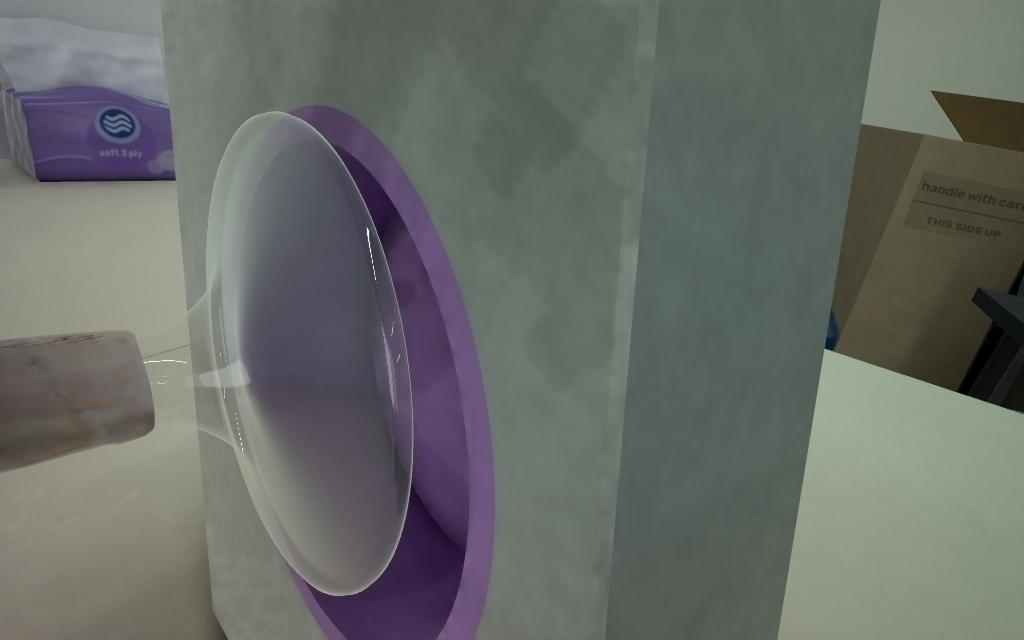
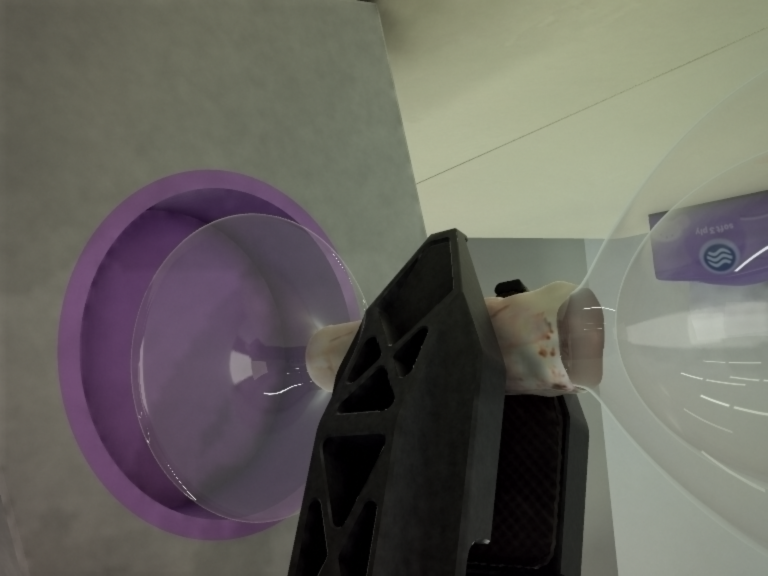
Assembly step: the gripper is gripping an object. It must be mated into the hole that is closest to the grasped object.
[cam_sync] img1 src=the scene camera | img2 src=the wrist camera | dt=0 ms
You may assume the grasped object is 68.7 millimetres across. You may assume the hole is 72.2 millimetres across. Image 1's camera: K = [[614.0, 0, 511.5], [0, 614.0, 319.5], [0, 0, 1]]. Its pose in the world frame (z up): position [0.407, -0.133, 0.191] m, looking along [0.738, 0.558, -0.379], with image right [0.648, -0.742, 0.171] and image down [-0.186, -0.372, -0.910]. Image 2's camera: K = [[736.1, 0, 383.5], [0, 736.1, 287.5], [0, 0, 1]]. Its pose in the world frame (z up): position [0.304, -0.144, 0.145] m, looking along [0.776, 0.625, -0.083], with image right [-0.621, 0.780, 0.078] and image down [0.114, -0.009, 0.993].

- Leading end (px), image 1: (292, 356)
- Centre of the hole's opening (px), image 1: (319, 400)
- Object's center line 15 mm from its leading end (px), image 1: (180, 375)
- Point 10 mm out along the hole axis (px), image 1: (247, 415)
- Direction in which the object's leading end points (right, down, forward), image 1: [0.76, -0.13, 0.64]
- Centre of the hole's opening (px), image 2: (238, 349)
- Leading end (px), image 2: (269, 363)
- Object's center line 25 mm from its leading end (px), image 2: (347, 357)
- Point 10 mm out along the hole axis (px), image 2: (267, 346)
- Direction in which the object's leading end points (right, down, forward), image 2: [-0.74, 0.12, 0.67]
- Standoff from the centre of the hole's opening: 1.3 mm
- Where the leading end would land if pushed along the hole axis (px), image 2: (265, 364)
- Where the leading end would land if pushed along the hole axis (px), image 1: (300, 355)
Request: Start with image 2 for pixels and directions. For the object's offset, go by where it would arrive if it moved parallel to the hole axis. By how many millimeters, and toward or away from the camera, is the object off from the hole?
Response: 7.3 mm away from the camera.
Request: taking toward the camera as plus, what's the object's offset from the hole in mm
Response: -7.3 mm
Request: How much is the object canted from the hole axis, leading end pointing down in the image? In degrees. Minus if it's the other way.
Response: 0
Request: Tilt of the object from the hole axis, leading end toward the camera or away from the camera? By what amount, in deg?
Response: 0°
